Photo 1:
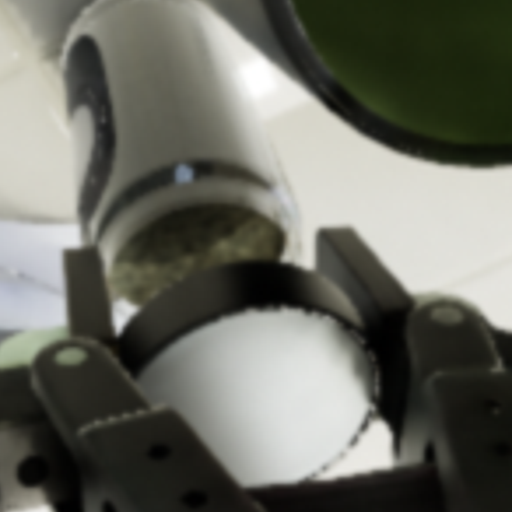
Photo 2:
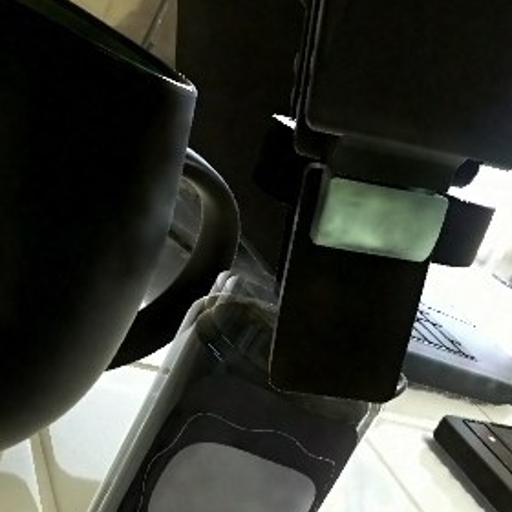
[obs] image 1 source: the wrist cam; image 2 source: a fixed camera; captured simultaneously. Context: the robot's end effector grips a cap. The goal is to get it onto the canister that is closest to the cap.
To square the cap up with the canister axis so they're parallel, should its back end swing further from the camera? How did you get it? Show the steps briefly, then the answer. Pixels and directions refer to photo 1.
If it were straight, the cap would be seen about 52° from end-on
It's seen about 43° from end-on
Its back end leans 52 - 43 = 9° nearer to the camera, so its leading end points further from the camera
Answer: Yes
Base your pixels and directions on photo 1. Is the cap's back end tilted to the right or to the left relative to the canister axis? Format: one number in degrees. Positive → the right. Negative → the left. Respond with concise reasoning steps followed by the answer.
Leading end at (236, 368)
10 mm back along its center line: (248, 408)
If it were straight, that would be at (247, 415)
The difference has a component of 2.5 px to the right
At about 6.18 px/mm, that's 2.5 / 6.18 = 0.4 mm
Its back end leans asin(0.4 / 10) = 2° that way, so its leading end points to the left
Answer: 2
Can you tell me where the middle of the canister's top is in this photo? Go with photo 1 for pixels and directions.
(197, 257)
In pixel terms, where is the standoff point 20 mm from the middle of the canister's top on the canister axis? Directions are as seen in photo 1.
(216, 334)
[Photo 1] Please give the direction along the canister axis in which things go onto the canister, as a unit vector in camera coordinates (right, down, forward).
[-0.05, -0.62, 0.78]
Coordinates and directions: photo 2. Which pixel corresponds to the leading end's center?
(365, 220)
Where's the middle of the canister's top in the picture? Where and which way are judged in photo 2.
(296, 345)
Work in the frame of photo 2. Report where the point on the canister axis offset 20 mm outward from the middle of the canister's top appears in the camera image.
(345, 260)
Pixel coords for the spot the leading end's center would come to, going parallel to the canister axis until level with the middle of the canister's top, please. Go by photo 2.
(295, 341)
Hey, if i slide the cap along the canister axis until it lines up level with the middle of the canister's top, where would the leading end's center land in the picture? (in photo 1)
(207, 256)
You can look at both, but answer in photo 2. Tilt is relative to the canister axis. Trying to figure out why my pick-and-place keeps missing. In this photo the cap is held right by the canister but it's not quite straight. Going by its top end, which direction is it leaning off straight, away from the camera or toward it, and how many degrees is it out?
Toward the camera, 2°
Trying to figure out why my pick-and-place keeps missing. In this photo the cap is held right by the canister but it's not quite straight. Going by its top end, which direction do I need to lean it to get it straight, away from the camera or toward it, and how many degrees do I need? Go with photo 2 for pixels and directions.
Away from the camera, 2°
